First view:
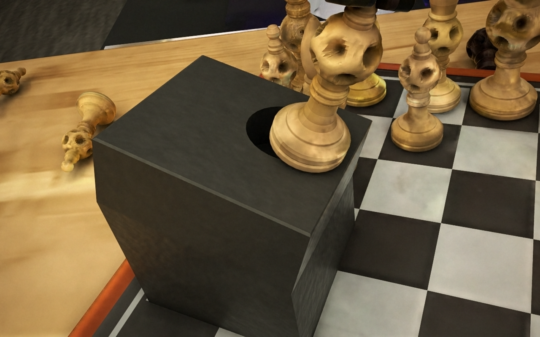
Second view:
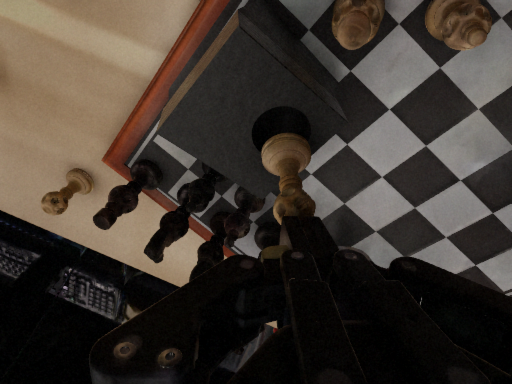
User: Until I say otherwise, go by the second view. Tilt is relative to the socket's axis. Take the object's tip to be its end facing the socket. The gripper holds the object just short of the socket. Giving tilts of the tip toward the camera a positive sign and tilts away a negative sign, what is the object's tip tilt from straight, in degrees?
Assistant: +9°

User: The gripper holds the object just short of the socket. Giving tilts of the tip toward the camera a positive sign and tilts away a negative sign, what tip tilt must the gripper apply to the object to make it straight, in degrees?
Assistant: -9°

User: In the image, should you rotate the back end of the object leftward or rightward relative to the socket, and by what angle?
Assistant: Rightward, 3°

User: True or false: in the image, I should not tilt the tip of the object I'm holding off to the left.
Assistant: False

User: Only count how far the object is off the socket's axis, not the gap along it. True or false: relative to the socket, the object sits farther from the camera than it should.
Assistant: True
